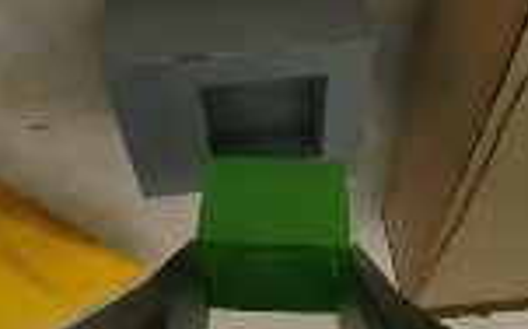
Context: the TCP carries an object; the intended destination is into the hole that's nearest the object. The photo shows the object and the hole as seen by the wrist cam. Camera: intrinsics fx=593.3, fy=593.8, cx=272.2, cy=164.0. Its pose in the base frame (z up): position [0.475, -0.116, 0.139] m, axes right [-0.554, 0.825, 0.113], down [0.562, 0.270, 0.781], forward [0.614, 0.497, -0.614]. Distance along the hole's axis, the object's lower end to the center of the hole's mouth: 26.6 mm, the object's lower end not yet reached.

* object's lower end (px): (275, 198)
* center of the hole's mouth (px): (263, 125)
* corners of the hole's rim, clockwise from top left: (194, 87), (327, 74), (322, 157), (208, 169)
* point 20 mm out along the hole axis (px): (272, 183)
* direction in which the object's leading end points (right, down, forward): [0.04, -0.78, 0.62]
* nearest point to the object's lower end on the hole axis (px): (275, 205)
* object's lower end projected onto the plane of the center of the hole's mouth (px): (264, 118)
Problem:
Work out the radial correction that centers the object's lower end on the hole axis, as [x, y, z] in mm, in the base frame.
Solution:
[2.2, 1.4, 0.0]
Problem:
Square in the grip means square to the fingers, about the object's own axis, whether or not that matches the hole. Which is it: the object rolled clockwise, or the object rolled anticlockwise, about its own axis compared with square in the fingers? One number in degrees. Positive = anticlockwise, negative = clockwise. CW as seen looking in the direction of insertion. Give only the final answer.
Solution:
-2
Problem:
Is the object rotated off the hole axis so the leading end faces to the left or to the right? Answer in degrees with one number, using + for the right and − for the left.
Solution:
8
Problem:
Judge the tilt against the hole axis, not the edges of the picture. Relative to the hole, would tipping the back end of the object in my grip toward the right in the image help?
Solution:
Yes
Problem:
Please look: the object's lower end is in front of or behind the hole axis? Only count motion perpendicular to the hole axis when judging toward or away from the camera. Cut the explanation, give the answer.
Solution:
in front
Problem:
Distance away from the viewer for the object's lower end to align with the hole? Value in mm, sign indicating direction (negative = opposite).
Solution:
2.6
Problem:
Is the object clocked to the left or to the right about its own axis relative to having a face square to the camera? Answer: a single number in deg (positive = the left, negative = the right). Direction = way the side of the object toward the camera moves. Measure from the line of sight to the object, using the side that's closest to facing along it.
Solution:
0
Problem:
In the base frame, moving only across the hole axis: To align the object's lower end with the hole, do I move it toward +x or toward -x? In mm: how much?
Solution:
2.2 mm +x
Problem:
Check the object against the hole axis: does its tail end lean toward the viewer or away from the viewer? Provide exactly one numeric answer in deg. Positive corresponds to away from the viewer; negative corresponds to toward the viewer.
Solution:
-1
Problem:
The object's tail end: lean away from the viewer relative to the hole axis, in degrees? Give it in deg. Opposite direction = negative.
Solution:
-1
